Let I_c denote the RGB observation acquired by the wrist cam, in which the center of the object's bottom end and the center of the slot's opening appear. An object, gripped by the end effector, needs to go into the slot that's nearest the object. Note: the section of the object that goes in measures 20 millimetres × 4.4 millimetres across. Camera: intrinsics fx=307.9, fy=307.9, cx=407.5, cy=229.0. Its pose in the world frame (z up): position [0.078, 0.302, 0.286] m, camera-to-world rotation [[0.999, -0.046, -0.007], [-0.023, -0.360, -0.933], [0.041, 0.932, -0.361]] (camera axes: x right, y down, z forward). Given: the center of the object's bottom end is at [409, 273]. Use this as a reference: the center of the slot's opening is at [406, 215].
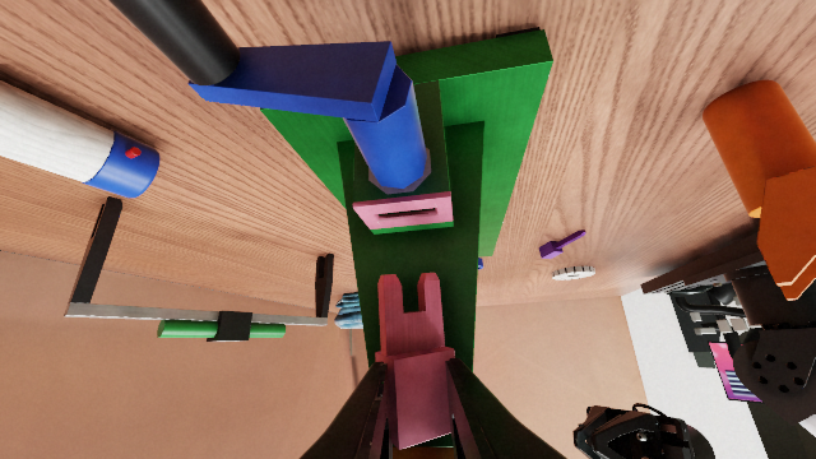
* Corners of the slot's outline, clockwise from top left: [374, 215], [435, 208], [436, 215], [378, 221]
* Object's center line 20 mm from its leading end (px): [413, 339]
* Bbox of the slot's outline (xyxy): [374, 208, 436, 221]
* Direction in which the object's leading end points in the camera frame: [-0.07, -0.98, 0.19]
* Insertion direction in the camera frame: [-0.04, -0.93, 0.36]
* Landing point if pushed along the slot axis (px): [406, 212]

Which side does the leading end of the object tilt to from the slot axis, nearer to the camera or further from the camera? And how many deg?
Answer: 10.1 degrees nearer

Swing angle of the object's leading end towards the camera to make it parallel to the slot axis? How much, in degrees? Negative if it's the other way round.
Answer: -10.1

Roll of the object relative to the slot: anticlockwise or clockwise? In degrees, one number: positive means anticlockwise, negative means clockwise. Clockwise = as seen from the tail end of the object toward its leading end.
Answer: -36.4

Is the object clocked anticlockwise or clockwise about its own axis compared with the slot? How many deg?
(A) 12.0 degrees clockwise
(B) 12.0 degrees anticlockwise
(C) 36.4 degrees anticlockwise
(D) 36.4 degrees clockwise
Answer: D

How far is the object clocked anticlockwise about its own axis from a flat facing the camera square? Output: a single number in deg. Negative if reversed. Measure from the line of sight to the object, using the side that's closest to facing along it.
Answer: -27.7

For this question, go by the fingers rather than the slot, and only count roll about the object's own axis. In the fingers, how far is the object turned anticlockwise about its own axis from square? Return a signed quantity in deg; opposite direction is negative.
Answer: -27.8

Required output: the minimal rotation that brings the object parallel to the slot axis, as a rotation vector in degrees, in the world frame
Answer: [-10, -1, 0]

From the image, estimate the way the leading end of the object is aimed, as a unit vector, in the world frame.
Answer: [-0.02, 0.18, -0.98]

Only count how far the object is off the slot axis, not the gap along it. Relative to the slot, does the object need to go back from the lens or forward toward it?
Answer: Back from the lens, 2 mm.

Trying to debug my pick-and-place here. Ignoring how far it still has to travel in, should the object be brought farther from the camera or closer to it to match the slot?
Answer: Farther

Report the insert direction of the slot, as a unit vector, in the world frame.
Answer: [0.00, 0.00, -1.00]

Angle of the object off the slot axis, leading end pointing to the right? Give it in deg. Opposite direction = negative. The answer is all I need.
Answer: -1.5

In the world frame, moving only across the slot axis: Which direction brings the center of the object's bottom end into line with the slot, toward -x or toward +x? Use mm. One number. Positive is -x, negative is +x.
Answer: 0

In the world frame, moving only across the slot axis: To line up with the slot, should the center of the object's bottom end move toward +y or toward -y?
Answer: -y
